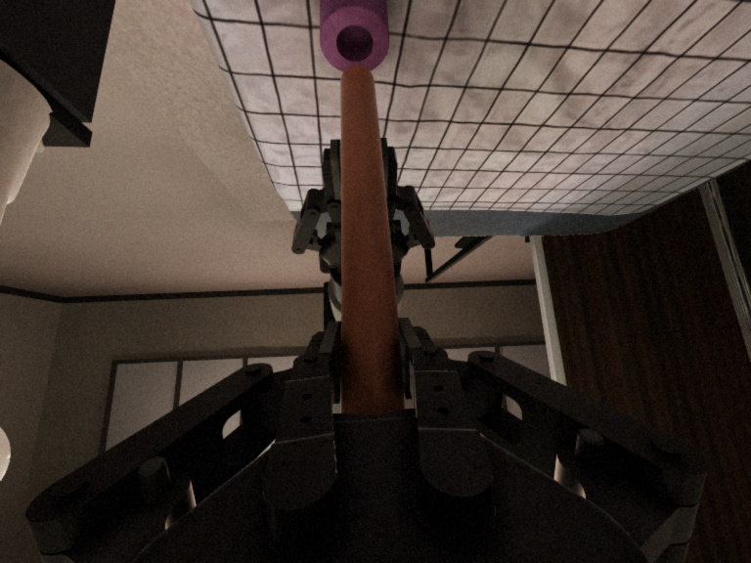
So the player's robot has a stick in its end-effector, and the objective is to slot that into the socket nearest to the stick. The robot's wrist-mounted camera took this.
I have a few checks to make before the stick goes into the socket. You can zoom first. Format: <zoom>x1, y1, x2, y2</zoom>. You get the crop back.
<zoom>210, 10, 470, 270</zoom>
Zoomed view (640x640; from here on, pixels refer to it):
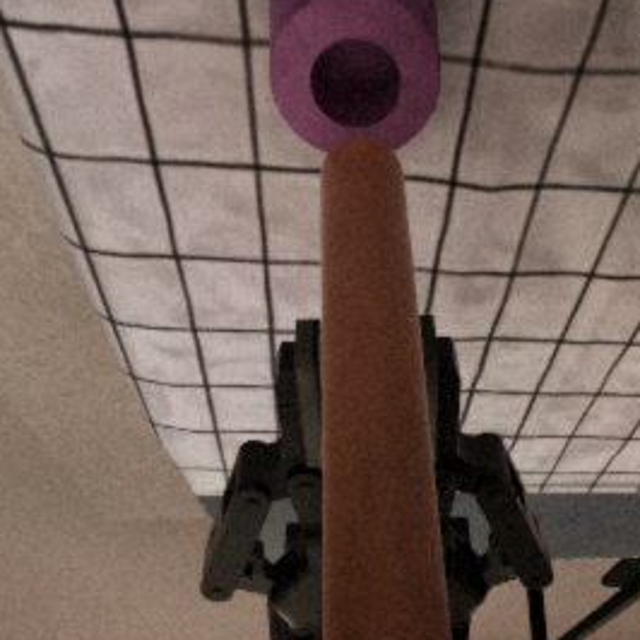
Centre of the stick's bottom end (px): x=362, y=178
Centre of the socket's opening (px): x=355, y=85
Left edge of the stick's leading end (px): x=320, y=179
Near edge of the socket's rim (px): x=354, y=37
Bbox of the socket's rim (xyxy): [310, 38, 400, 127]
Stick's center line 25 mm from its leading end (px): x=364, y=227
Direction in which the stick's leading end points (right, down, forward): [-0.05, -0.88, 0.48]
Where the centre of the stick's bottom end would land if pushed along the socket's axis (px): x=359, y=111
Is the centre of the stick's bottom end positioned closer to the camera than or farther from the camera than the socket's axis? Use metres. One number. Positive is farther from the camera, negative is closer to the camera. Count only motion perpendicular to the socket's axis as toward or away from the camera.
+0.009
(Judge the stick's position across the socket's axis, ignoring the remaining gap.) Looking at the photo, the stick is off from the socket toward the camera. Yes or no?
No
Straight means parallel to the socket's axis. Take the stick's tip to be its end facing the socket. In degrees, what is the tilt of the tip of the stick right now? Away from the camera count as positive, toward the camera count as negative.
+15°
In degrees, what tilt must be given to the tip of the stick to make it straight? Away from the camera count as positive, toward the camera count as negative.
-15°
